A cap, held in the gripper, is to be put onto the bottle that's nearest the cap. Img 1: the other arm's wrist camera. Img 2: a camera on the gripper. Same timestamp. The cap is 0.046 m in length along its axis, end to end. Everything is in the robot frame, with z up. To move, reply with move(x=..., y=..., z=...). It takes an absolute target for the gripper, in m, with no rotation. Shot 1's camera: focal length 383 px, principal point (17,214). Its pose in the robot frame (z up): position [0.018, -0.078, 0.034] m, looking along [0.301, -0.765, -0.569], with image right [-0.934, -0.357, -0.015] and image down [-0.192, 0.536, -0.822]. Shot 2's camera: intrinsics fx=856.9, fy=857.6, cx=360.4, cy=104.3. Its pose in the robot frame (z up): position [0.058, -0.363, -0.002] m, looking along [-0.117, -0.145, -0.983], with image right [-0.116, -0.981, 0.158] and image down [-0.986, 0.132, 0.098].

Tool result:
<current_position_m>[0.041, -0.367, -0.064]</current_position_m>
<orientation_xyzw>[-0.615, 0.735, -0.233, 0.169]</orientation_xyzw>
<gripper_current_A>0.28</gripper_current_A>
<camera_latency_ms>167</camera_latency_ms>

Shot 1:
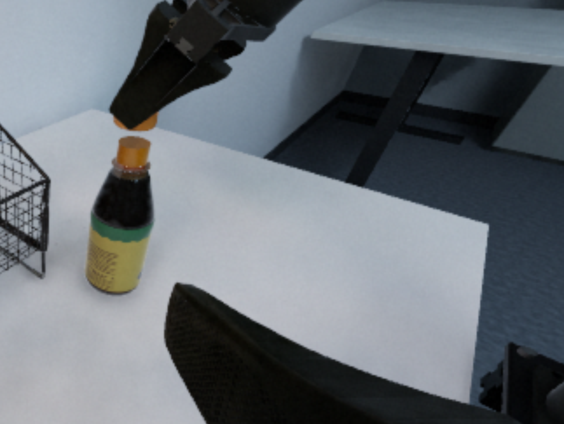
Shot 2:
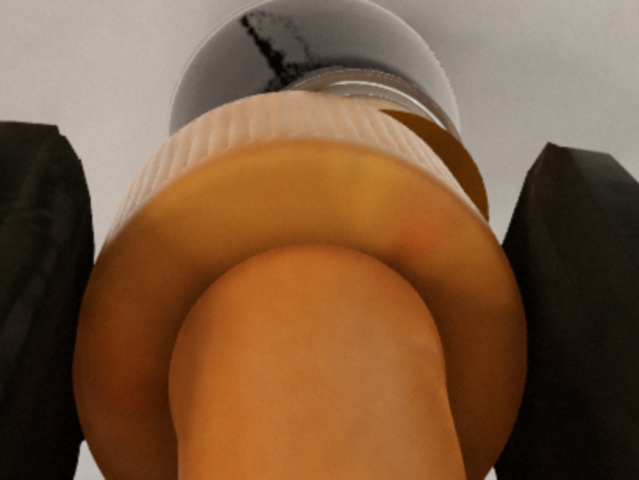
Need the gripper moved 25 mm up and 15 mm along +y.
move(x=0.041, y=-0.352, z=-0.039)

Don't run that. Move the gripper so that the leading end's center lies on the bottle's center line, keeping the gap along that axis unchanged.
move(x=0.039, y=-0.378, z=-0.064)
